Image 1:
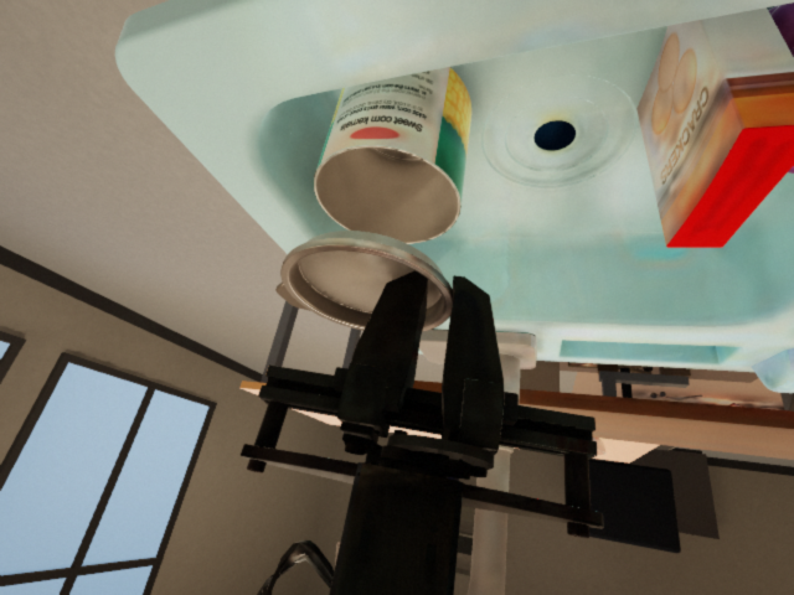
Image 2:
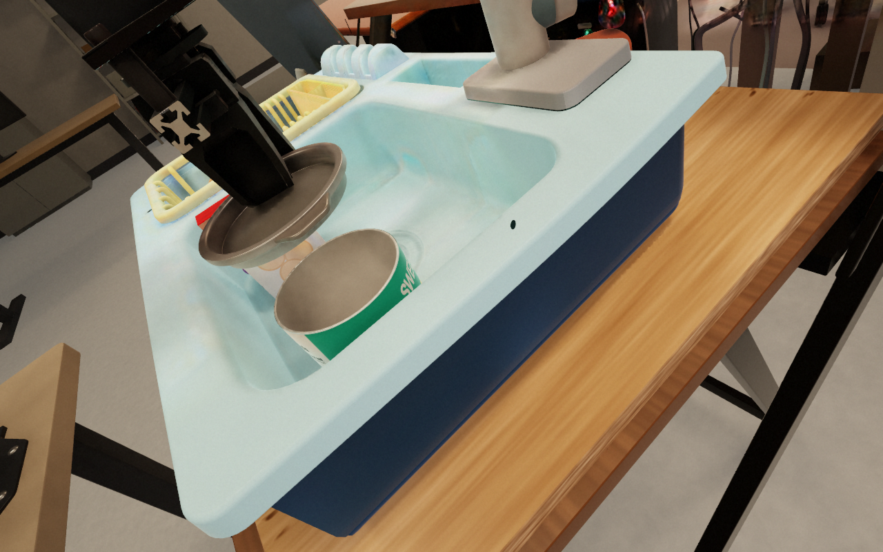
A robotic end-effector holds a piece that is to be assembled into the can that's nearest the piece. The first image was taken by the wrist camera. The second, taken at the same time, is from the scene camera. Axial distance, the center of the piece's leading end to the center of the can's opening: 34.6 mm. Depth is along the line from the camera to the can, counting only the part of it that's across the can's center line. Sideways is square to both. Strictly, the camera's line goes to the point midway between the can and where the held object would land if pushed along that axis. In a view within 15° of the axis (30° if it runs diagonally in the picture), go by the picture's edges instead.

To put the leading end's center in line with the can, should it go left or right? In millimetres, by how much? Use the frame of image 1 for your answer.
0 mm
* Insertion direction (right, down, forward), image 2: [0.37, 0.67, 0.64]
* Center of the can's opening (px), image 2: [335, 275]
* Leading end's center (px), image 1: [371, 276]
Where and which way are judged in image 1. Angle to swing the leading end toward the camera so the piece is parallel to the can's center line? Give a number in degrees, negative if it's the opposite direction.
3
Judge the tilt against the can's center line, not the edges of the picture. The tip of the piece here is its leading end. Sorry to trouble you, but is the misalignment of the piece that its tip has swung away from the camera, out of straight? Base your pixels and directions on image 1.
Yes
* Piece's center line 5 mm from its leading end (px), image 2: [276, 203]
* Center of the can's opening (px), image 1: [386, 202]
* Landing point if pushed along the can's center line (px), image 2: [334, 275]
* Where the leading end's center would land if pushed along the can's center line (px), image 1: [387, 202]
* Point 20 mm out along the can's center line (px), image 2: [308, 242]
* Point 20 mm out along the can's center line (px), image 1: [377, 244]
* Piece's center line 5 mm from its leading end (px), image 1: [368, 288]
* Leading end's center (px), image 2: [285, 213]
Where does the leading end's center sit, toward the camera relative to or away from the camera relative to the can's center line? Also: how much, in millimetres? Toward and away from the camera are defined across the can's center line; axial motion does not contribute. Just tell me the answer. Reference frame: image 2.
0 mm
